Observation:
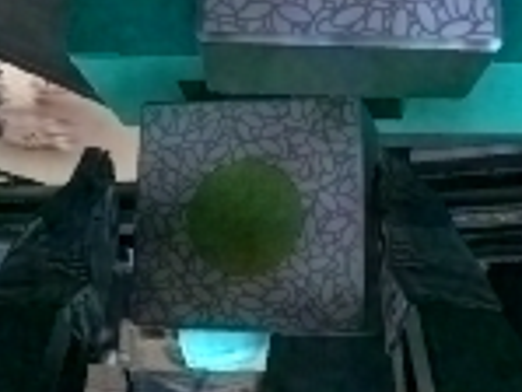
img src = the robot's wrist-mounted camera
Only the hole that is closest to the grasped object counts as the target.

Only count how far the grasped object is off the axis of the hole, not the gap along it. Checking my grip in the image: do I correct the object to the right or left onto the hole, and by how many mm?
Right, 6 mm
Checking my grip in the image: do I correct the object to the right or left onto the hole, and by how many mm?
Right, 6 mm
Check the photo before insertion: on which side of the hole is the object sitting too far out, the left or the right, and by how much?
The left, 6 mm
